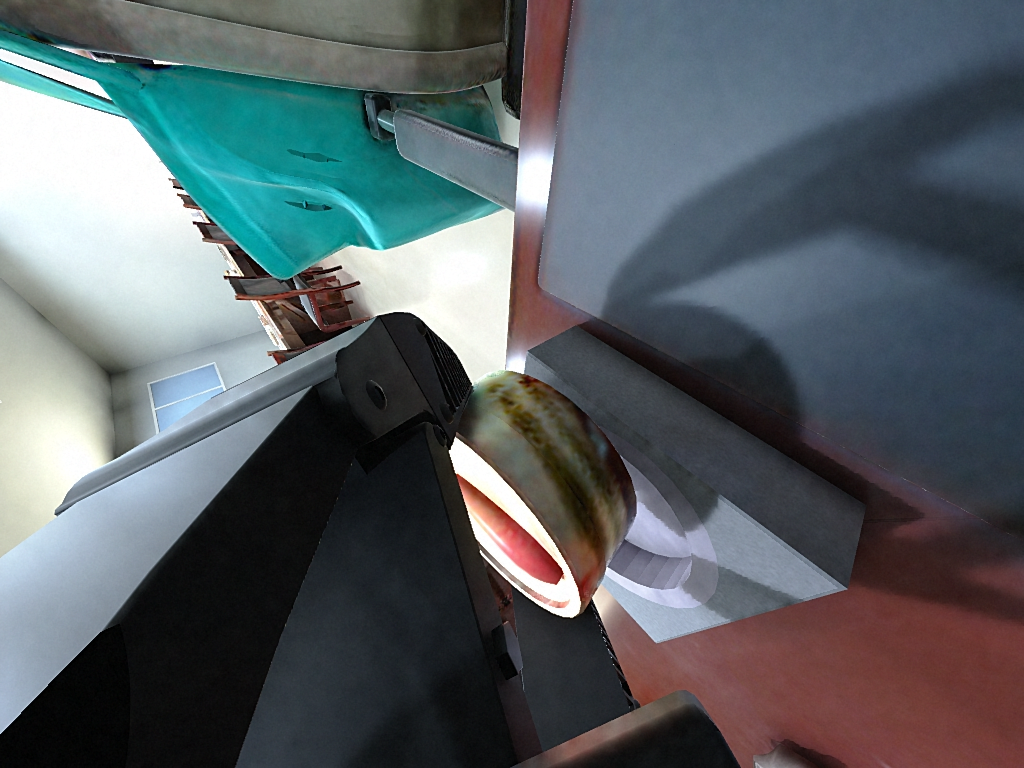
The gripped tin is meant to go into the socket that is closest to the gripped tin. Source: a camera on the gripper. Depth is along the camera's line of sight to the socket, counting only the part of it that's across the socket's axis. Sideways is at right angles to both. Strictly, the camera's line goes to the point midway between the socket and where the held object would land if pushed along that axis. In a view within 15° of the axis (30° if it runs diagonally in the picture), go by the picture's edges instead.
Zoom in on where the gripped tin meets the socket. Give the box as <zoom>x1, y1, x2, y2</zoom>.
<zoom>310, 30, 930, 650</zoom>
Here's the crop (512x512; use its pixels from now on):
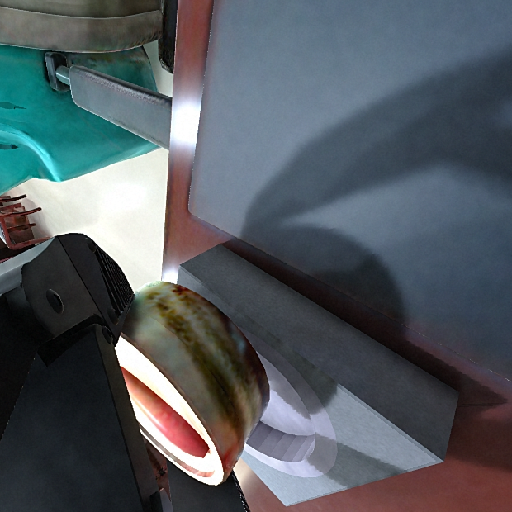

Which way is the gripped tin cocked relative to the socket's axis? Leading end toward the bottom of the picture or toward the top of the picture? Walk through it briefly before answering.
Leading end at [191, 351]
30 mm back along its center line: [145, 398]
If it were straight, that would be at [140, 392]
The difference has a component of 7.4 px toward the bottom of the picture
At about 2.51 px/mm, that's 7.4 / 2.51 = 2.9 mm
Its rear end leans asin(2.9 / 30) = 6° that way, so its leading end points toward the top of the picture
Answer: Up
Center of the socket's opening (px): [237, 395]
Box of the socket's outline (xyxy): [184, 331, 315, 461]
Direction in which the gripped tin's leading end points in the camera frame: [0.67, -0.50, 0.55]
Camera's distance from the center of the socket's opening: 15.3 cm
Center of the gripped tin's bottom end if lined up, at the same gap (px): [217, 415]
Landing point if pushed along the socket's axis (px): [213, 334]
